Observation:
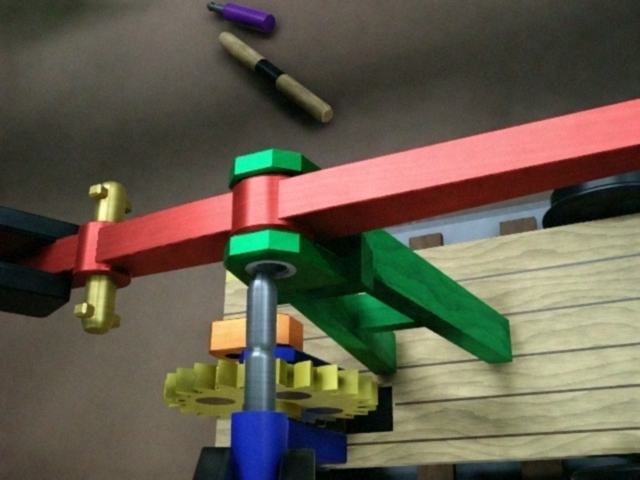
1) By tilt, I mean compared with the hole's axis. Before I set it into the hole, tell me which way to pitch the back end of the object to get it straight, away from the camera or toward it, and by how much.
Toward the camera by 6°

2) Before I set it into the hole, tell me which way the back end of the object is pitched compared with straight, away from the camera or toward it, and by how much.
Away from the camera by 6°

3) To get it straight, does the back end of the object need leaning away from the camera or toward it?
Toward the camera

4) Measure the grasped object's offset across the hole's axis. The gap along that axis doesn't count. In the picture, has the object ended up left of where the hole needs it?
Yes

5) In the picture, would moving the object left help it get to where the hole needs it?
No
